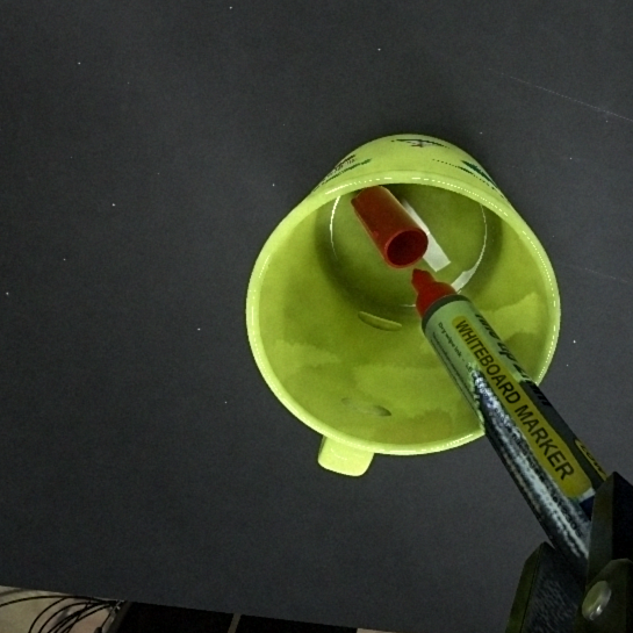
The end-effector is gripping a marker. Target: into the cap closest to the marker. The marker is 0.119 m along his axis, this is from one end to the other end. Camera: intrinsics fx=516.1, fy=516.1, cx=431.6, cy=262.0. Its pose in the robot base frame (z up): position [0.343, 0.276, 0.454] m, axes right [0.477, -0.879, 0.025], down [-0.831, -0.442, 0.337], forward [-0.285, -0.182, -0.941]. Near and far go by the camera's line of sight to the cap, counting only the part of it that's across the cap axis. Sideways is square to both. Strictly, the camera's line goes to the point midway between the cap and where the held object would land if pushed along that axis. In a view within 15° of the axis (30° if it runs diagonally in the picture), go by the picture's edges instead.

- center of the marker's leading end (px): [414, 269]
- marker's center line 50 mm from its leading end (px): [482, 367]
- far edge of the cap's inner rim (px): [415, 260]
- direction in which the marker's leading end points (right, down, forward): [-0.40, -0.53, 0.75]
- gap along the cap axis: 1.09 cm
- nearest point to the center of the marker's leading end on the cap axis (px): [419, 265]

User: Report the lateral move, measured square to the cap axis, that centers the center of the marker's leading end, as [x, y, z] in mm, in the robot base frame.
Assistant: [2.2, -0.6, -0.2]

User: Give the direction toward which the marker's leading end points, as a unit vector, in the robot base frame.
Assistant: [0.04, 0.45, -0.89]

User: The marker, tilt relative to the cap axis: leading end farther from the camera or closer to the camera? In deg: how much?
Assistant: farther, 4°

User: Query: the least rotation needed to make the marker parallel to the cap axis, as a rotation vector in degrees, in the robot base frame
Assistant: [4, -1, 0]

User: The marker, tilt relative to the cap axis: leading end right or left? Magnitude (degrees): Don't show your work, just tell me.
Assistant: right, 1°

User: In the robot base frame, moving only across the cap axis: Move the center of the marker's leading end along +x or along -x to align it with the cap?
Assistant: +x

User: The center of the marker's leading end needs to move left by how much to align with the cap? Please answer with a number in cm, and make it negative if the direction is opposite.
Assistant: -0.22

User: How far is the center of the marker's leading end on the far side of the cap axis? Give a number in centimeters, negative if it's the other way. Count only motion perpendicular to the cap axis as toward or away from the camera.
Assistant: 0.05
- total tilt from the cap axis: 4°
